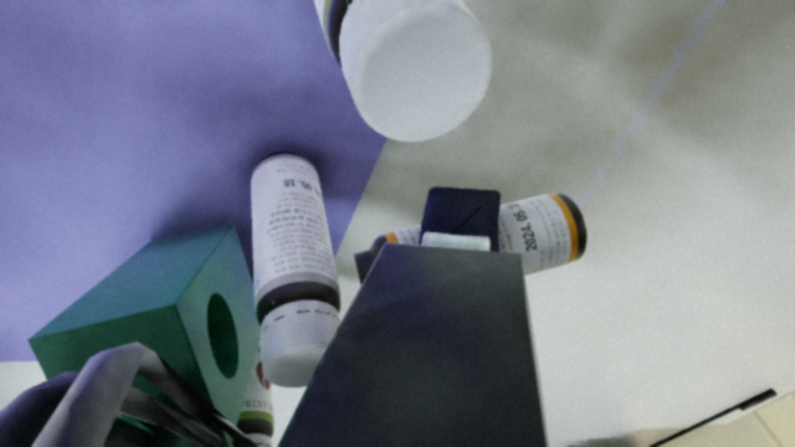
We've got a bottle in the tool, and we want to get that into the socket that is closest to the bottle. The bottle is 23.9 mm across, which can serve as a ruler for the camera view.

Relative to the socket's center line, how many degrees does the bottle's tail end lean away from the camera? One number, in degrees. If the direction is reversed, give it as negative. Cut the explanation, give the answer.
+1
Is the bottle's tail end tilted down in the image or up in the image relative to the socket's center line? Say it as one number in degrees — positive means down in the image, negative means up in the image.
0
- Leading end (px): [359, 279]
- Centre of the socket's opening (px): [224, 335]
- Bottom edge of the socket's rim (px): [232, 378]
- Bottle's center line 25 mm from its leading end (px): [437, 259]
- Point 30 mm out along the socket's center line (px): [322, 309]
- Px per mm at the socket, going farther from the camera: 1.1
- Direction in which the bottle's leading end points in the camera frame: [-0.97, 0.23, -0.12]
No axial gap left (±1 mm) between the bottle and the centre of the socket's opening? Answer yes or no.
No
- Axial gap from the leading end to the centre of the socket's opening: 43.0 mm
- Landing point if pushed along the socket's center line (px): [217, 314]
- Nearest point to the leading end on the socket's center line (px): [364, 299]
